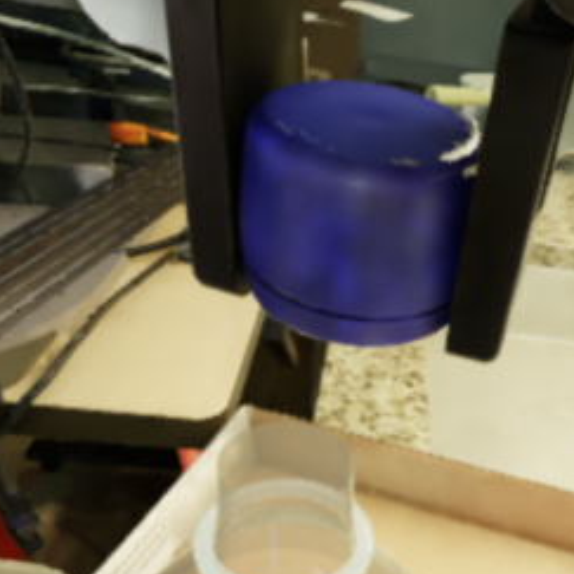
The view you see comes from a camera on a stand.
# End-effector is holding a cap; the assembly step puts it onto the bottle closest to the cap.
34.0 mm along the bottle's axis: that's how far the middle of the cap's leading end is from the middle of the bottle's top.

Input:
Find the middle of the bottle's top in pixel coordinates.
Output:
(287, 460)
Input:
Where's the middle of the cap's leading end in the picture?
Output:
(356, 284)
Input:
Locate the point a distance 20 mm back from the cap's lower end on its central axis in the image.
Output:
(371, 134)
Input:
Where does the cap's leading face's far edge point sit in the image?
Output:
(356, 231)
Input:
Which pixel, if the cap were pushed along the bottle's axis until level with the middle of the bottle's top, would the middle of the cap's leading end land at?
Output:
(339, 473)
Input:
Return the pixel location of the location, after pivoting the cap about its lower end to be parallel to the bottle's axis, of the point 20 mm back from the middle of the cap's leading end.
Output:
(370, 126)
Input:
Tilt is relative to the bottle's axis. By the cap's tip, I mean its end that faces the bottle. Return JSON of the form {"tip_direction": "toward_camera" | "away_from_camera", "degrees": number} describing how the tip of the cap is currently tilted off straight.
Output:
{"tip_direction": "away_from_camera", "degrees": 9}
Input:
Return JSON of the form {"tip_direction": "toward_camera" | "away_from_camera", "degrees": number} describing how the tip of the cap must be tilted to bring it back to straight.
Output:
{"tip_direction": "toward_camera", "degrees": 9}
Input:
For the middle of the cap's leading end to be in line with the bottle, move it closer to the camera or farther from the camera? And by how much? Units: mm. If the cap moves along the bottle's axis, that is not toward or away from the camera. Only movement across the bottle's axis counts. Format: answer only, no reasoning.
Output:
farther, 2.7 mm
